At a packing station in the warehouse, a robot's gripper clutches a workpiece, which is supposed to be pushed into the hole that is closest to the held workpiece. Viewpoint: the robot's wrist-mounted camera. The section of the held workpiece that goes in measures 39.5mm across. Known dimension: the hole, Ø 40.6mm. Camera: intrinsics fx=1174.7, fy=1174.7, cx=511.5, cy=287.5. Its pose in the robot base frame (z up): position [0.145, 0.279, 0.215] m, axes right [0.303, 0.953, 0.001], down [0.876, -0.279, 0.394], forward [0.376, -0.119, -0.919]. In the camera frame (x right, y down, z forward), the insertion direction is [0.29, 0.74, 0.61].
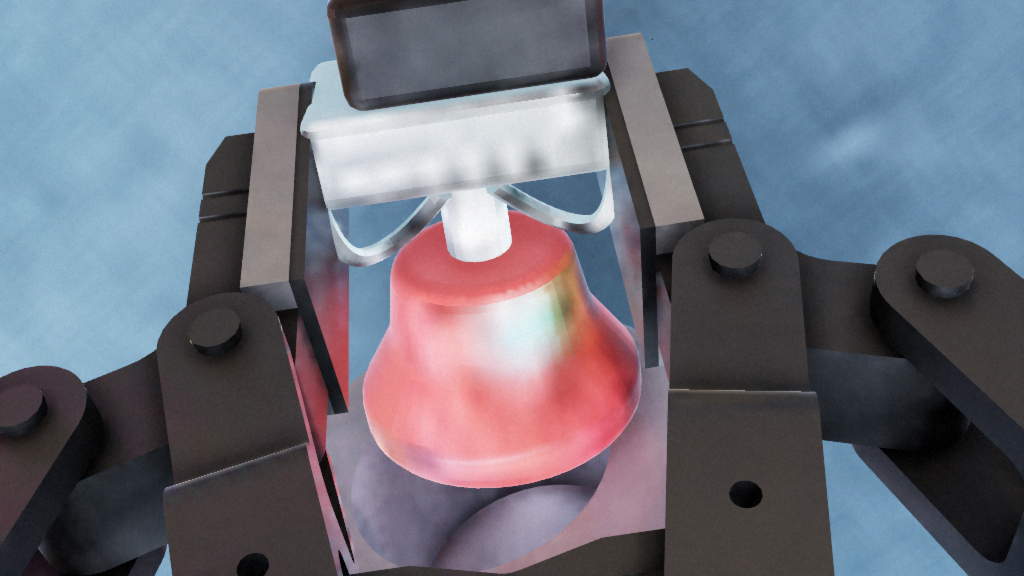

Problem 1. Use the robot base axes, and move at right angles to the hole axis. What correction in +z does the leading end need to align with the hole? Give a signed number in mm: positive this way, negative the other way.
+0.4
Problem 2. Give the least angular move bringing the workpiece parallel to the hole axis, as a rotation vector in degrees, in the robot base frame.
[3, 7, 10]
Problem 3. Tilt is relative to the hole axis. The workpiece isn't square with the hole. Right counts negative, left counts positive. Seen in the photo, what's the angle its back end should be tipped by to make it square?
12°
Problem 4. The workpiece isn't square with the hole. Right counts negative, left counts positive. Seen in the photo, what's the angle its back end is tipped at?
-12°
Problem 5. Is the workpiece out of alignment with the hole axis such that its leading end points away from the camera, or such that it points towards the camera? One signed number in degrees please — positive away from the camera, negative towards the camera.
-5
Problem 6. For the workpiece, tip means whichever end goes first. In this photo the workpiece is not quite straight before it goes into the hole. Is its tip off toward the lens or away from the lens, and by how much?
Toward the lens, 5°
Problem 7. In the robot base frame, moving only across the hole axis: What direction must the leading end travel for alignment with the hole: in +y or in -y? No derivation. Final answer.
-y
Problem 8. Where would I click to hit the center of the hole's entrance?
(478, 460)
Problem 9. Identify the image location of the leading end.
(505, 402)
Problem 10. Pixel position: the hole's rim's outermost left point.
(353, 518)
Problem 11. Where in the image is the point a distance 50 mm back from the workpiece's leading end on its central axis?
(452, 78)
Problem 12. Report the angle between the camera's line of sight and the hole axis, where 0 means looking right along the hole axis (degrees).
45°
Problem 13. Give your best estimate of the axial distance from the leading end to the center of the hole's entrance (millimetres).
9.4 mm
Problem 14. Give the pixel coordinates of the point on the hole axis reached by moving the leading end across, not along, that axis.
(458, 418)
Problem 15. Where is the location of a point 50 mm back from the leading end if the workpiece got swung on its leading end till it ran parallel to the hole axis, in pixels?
(380, 116)
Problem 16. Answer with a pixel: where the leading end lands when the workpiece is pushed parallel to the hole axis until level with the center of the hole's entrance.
(524, 445)
